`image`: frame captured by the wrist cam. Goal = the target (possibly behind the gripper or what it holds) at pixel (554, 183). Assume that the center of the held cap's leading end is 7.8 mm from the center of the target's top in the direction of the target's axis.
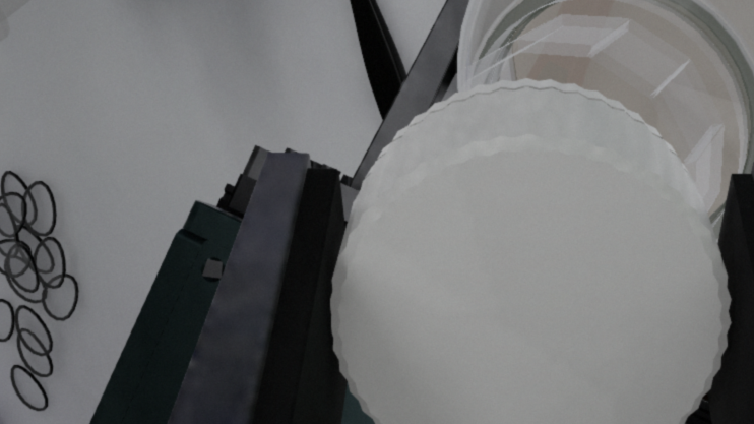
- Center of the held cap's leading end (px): [527, 247]
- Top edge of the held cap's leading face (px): [529, 76]
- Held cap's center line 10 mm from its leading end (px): [528, 288]
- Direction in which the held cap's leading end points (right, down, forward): [0.01, -0.42, 0.91]
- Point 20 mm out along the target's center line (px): [486, 247]
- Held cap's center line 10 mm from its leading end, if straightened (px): [492, 283]
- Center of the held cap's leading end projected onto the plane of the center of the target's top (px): [551, 222]

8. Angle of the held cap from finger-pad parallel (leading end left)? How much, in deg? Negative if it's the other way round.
0

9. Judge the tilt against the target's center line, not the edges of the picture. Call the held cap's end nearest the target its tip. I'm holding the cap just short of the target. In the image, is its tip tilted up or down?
Up

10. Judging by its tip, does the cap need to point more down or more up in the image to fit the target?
down

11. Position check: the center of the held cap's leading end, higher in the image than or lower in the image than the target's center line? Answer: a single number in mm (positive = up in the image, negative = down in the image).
-5

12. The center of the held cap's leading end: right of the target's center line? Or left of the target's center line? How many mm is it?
0 mm

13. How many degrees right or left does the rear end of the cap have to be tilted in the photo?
21° left.

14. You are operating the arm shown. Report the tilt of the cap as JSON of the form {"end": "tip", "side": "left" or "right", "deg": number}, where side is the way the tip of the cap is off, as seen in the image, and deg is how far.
{"end": "tip", "side": "left", "deg": 21}
